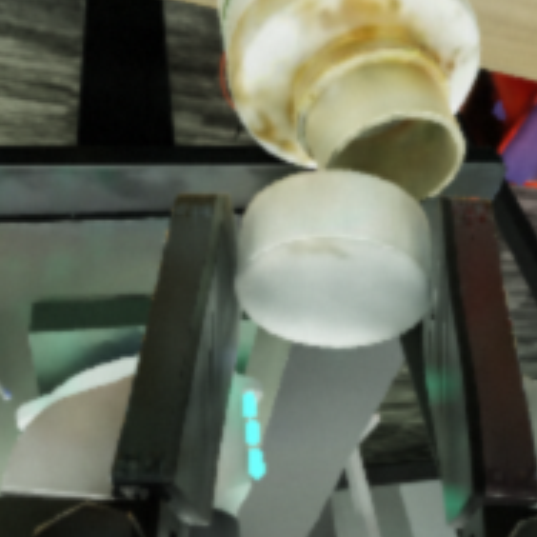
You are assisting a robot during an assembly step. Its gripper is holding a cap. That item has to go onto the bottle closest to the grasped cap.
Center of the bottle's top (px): (395, 168)
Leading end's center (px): (335, 233)
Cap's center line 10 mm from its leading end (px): (333, 291)
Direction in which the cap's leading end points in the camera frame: [0.03, -0.71, 0.70]
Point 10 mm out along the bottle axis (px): (416, 221)
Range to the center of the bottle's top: 9.4 cm
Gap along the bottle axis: 4 mm
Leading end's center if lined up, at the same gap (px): (404, 190)
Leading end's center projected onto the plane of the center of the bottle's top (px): (329, 210)

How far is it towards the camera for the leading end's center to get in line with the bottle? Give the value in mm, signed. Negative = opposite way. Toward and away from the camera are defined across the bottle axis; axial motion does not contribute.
4

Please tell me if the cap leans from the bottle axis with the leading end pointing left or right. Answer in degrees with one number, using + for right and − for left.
14

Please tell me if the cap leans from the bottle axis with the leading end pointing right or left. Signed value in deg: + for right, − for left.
14

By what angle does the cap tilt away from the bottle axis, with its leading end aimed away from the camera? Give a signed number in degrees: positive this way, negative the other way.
5

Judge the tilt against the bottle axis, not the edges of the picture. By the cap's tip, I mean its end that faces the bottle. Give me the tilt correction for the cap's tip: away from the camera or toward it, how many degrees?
Toward the camera, 5°
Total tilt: 15 degrees
